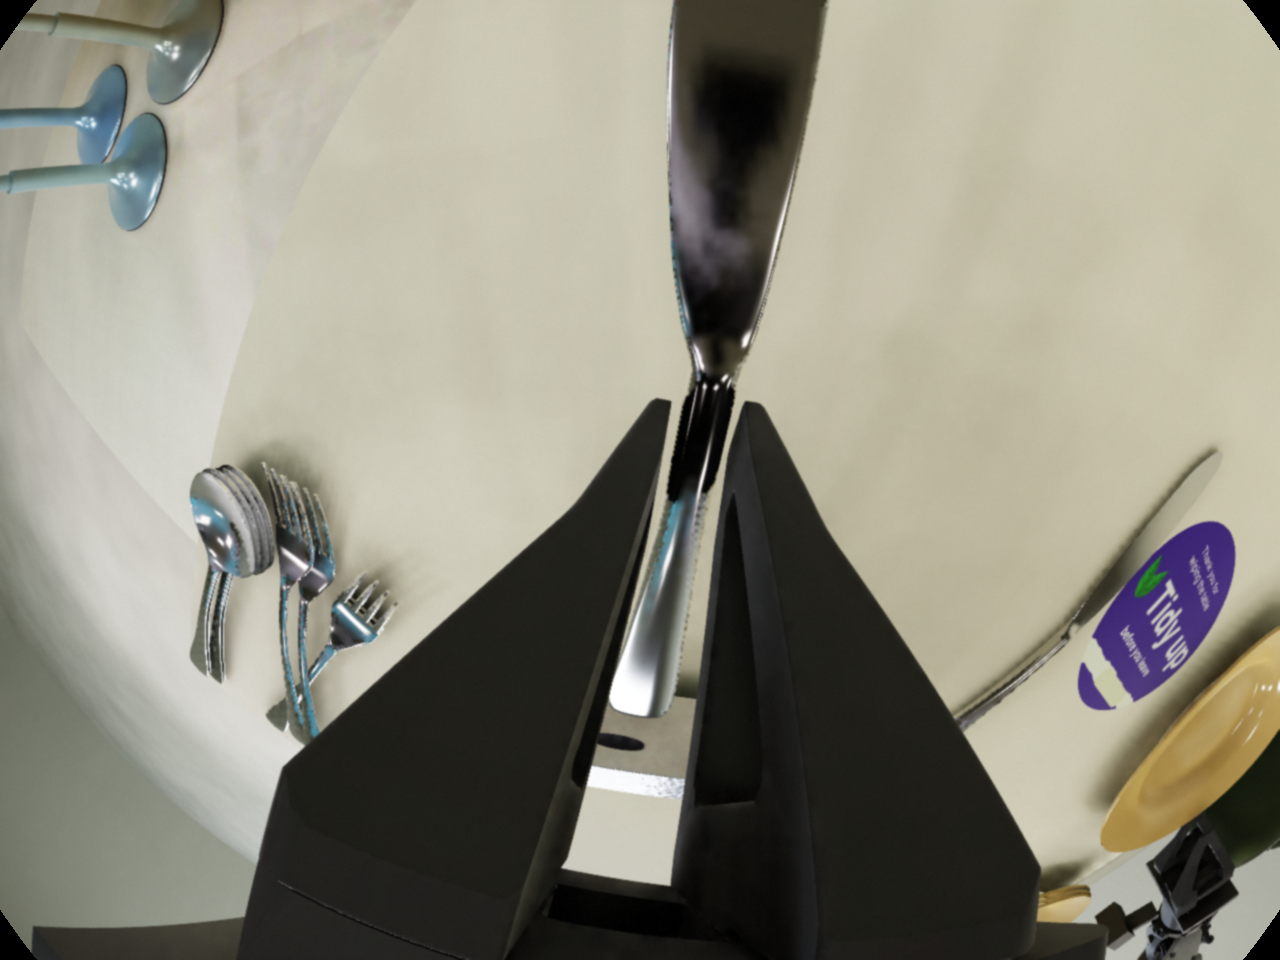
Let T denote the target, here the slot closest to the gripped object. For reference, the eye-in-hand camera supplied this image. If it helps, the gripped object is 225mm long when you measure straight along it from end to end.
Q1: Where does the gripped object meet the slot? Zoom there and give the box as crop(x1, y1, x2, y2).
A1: crop(460, 610, 700, 850)
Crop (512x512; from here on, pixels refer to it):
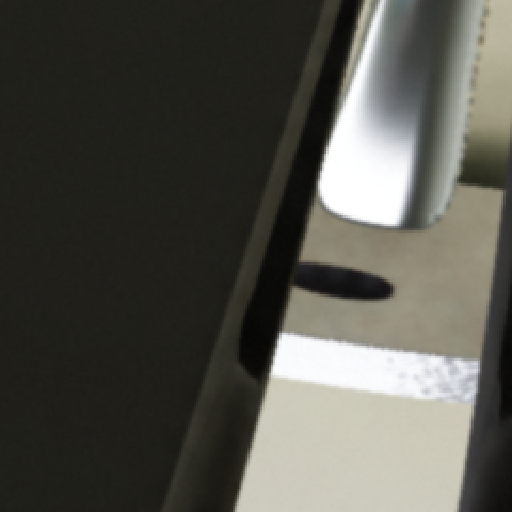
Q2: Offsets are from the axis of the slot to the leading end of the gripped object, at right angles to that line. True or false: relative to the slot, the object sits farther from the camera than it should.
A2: False
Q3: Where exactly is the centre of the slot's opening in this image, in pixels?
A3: (335, 281)
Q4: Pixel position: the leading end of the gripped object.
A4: (375, 223)
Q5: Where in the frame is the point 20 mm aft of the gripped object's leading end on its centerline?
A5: (391, 156)
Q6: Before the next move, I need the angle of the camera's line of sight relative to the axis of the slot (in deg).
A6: 23
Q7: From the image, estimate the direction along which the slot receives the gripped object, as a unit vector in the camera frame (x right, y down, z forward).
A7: [-0.11, 0.77, 0.63]
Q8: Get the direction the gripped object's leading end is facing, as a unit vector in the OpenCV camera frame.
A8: [-0.11, 0.78, 0.62]
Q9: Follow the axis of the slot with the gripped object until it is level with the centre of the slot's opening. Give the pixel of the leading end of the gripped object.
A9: (355, 302)
